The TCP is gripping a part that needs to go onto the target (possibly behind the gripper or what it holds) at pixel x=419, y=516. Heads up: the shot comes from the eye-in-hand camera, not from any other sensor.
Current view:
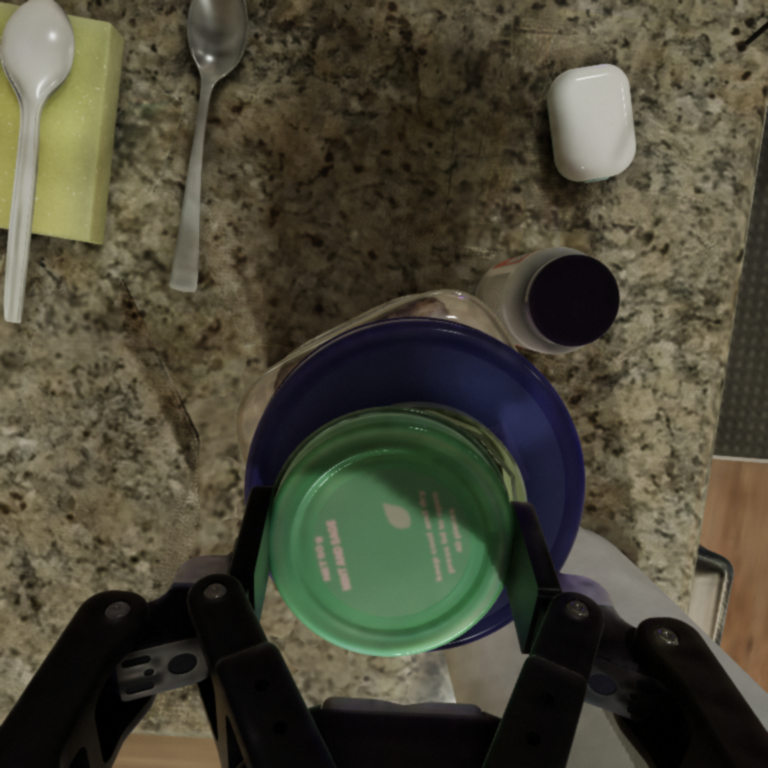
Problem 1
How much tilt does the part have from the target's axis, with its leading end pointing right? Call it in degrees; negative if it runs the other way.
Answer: +1
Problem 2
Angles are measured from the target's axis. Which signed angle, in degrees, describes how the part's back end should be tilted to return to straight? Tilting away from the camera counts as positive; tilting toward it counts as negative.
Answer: -3°
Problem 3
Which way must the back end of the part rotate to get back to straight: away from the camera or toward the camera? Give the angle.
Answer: Toward the camera, 3°
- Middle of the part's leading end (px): (389, 524)
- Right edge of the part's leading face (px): (508, 499)
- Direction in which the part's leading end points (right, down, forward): [-0.03, -0.18, 0.98]
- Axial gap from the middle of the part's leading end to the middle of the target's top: 5 mm
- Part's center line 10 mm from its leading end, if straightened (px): (391, 536)
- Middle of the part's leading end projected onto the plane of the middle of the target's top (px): (388, 518)
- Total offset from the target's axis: 9 mm
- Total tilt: 3°
